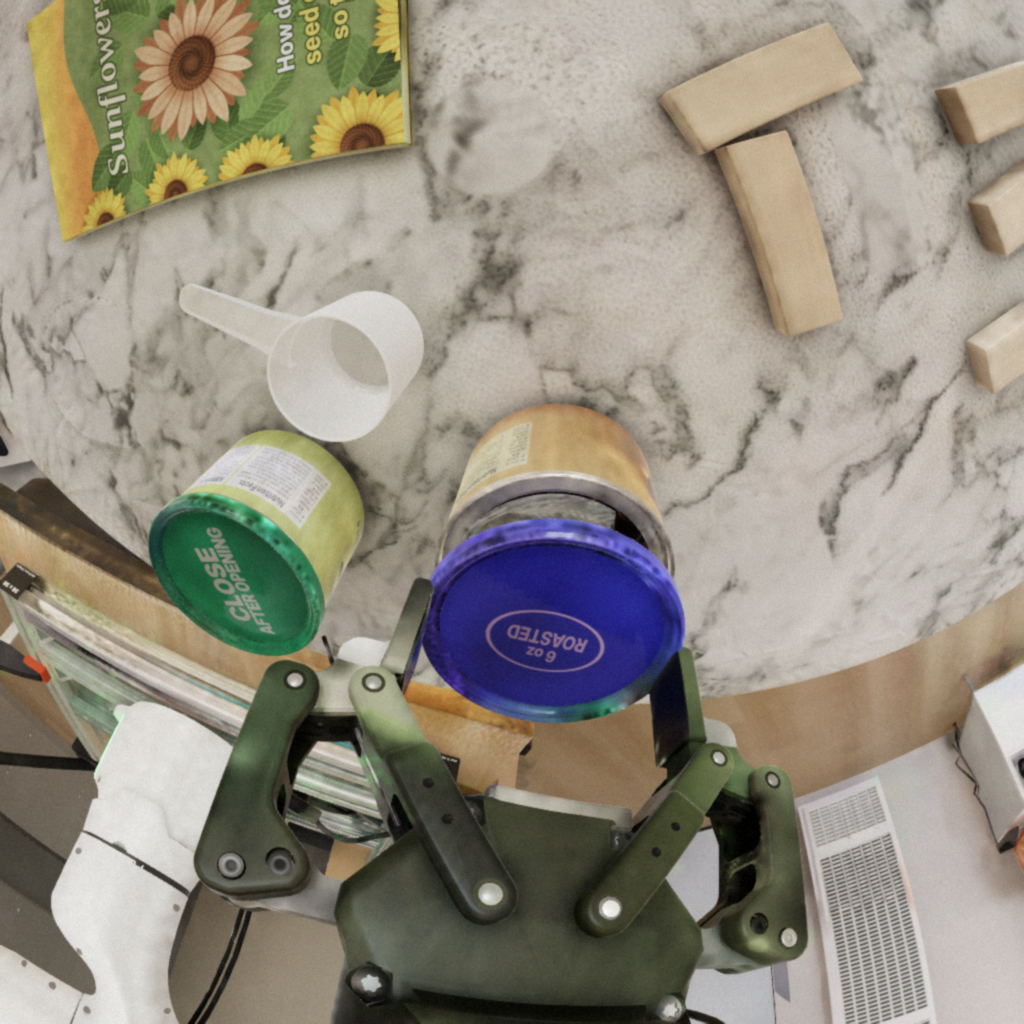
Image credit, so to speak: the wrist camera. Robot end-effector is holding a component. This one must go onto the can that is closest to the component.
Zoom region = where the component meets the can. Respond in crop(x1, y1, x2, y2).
crop(310, 330, 740, 760)
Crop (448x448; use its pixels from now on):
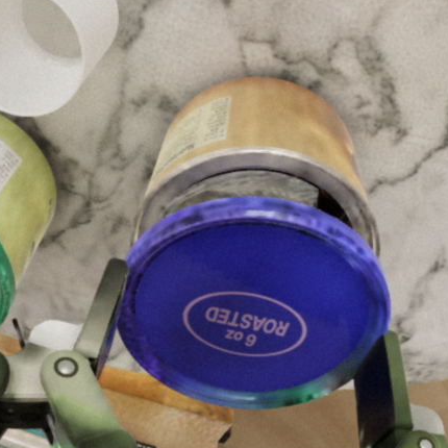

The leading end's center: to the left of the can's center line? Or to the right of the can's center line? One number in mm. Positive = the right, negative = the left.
0

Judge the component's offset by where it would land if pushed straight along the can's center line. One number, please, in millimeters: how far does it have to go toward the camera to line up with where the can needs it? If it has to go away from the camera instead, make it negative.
+4 mm

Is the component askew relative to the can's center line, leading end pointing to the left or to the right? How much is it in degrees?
0 degrees

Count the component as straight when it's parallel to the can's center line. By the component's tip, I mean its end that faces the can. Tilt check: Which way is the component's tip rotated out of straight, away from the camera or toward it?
The tip is rotated 3° away from the camera.

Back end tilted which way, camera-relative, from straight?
Toward the camera.

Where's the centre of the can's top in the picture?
(254, 261)

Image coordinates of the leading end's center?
(251, 312)

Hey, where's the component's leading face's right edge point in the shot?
(386, 315)

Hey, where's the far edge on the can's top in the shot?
(250, 343)

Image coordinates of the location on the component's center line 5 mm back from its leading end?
(250, 323)

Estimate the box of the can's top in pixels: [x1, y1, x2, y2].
[130, 151, 379, 343]

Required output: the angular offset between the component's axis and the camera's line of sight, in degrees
44 degrees

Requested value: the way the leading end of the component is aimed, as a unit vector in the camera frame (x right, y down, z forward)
[0.10, -0.51, 0.85]

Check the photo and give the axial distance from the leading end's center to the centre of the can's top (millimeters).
20 mm

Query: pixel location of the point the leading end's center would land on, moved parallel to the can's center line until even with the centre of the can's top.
(253, 270)

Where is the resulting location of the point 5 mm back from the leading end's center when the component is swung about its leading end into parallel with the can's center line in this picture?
(251, 323)

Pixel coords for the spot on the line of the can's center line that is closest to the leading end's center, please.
(252, 302)
